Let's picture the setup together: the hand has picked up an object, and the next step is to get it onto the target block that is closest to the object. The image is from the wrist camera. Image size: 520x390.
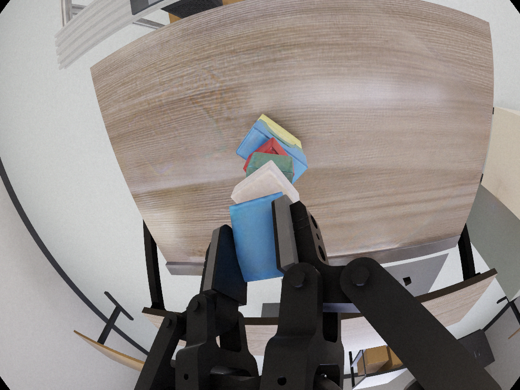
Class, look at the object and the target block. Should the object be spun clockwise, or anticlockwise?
anticlockwise
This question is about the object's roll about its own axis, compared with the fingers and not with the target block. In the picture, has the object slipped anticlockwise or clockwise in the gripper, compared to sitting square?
clockwise
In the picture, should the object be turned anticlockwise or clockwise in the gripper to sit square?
anticlockwise
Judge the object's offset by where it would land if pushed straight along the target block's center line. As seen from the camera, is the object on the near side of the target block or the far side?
far
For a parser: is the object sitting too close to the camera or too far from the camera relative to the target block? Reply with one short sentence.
It is too far from the camera.
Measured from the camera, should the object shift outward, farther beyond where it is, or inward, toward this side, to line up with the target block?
Inward
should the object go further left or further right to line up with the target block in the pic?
further left
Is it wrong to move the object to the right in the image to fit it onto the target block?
Yes
